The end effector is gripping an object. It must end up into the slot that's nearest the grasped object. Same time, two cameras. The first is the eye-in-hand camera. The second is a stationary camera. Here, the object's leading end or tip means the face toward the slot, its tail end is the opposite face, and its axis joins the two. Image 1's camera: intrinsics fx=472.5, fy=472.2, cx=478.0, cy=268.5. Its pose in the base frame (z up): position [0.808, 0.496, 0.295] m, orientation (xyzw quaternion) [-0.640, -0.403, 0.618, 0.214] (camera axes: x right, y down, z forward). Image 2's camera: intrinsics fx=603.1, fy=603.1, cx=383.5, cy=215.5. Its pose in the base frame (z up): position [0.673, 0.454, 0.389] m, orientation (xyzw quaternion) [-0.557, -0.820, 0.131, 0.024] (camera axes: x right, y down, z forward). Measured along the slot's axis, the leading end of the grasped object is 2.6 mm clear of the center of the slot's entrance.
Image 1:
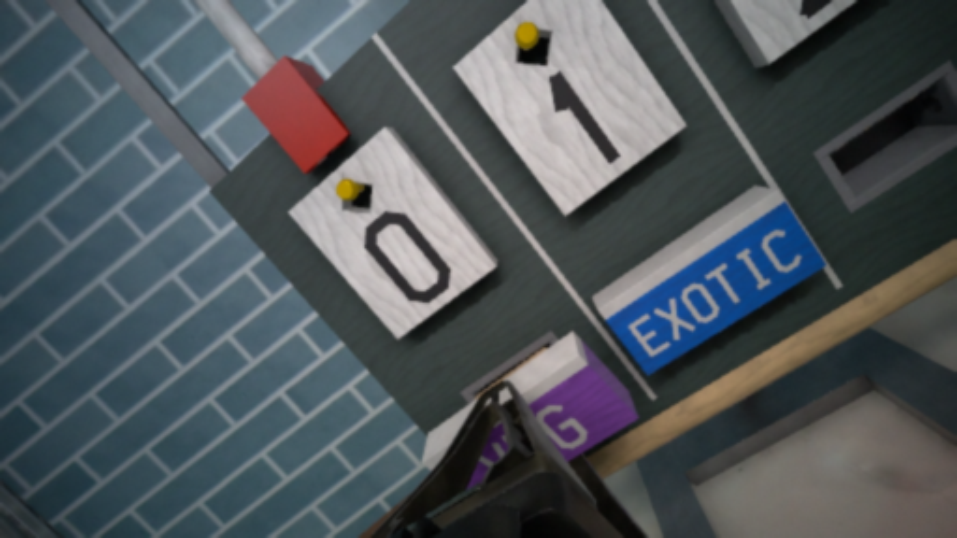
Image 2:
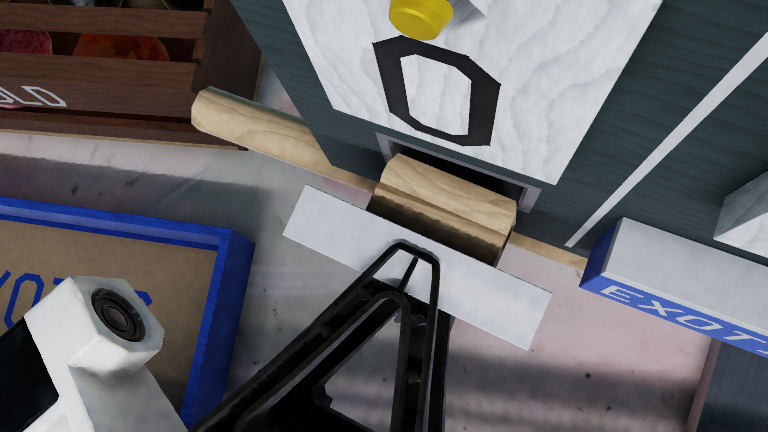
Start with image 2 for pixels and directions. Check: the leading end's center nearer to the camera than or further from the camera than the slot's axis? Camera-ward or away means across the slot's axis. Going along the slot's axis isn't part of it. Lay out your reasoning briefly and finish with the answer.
Image 2: leading end at (458, 181), slot at (455, 174)
Image 1: leading end at (522, 382), slot at (523, 385)
Let g be the gap along the axis, d the offset away from image 2's camera, and s the offset to the right in image 2
s ≈ 1.4 mm
In image 2 it looks 1.7 mm out along the axis: 0.96 g + 0.28 d = 1.7
In image 1 it looks -1.6 mm out along the axis: 0.49 g + 0.76 d - 0.44 s = -1.6
Solving: g = 2.6 mm, d = -3.0 mm
=> Nearer

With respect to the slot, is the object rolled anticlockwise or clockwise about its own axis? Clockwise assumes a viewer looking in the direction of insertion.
Anticlockwise

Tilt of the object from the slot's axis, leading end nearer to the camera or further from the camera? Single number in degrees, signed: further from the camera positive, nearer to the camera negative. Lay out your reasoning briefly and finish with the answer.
If it were straight, the object would be seen about 74° from end-on
It's seen about 81° from end-on
Its tail end leans 81 - 74 = 7° further from the camera, so its leading end points nearer to the camera
=> -7

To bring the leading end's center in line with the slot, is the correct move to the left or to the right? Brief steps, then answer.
Leading end at (458, 181), slot at (455, 174)
Gap along the axis ≈ 2.6 mm
Pushed straight in, it lands at (461, 173)
Its miss has a component of 4.8 px to the right
Scale that way ≈ 3.32 px/mm
Offset = 4.8 / 3.32 = 1.4 mm
=> Left

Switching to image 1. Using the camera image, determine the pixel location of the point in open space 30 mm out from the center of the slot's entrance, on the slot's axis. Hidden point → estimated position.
(524, 425)

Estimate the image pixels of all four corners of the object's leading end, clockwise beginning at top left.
(477, 393), (545, 345), (569, 370), (501, 416)

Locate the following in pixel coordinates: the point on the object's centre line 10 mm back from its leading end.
(523, 396)

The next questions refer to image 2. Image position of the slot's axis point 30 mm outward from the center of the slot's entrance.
(419, 265)

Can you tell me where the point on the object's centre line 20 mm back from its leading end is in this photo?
(430, 242)

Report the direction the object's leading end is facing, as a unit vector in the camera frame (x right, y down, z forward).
[0.42, -0.91, 0.05]

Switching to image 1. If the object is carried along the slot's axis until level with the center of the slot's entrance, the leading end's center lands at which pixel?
(522, 379)
